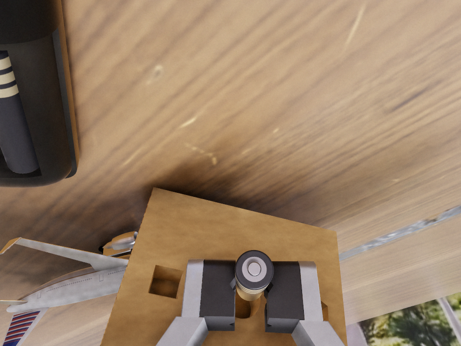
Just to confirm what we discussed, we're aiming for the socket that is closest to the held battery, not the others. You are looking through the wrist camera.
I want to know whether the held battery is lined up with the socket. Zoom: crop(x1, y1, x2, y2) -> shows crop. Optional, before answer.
crop(170, 206, 310, 346)
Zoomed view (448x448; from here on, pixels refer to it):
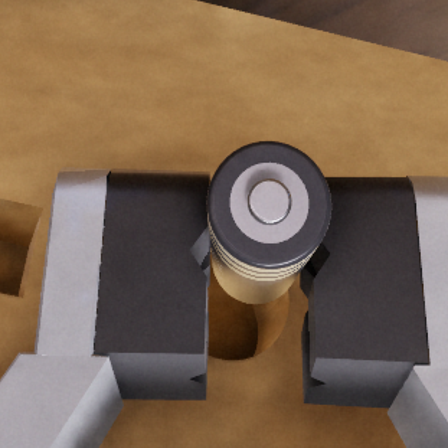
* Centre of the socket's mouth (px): [227, 292]
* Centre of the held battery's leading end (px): [254, 258]
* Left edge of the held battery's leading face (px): [211, 255]
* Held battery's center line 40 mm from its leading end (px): [267, 208]
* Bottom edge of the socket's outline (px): [228, 360]
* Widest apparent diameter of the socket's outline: 135 px
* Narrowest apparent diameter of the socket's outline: 120 px
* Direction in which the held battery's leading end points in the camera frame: [0.03, 0.41, 0.91]
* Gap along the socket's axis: 10.0 mm
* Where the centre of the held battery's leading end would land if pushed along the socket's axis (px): [232, 286]
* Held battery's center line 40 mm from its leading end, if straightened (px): [382, 100]

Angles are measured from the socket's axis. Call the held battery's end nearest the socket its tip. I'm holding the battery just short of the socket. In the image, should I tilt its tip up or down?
Down

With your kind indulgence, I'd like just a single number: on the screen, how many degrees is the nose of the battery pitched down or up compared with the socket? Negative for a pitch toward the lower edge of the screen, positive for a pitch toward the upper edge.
+15°

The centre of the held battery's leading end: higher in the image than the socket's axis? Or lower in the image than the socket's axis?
Higher
